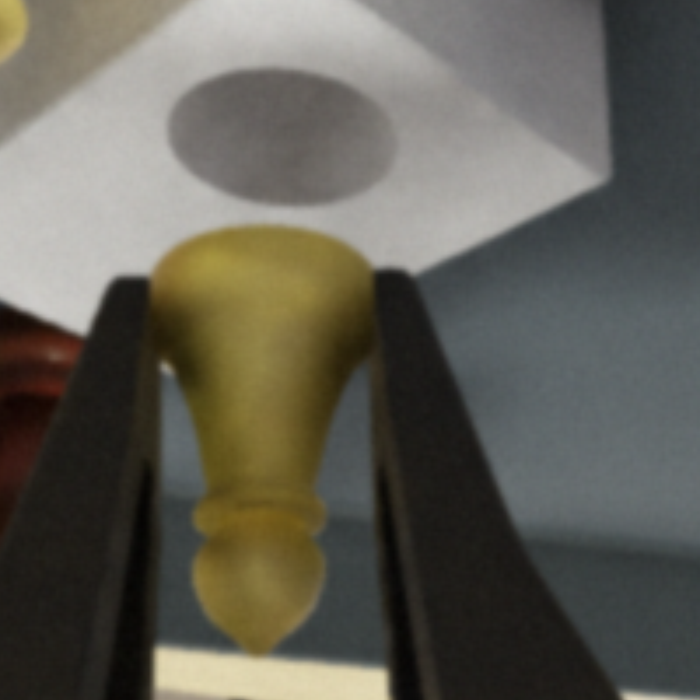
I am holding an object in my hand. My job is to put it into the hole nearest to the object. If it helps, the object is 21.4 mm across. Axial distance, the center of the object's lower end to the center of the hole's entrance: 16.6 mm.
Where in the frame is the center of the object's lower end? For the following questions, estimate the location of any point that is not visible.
(265, 284)

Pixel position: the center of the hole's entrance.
(283, 142)

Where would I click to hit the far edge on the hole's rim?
(276, 205)

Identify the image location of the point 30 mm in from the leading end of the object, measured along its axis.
(259, 602)

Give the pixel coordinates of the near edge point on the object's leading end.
(271, 221)

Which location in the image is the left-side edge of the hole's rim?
(166, 129)

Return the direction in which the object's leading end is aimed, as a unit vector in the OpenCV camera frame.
[-0.05, -0.83, 0.56]

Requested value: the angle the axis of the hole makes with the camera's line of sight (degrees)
54 deg

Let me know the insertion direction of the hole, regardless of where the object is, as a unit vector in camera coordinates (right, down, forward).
[0.02, -0.83, 0.56]

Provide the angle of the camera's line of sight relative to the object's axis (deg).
59 deg

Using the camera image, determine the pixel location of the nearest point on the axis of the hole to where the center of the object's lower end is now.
(268, 286)

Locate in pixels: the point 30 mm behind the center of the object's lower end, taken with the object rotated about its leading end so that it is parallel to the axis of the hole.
(232, 603)

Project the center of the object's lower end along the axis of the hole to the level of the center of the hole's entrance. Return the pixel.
(279, 140)

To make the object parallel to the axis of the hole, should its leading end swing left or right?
Right

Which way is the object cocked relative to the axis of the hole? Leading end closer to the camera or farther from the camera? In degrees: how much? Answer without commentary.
Farther, 1 deg
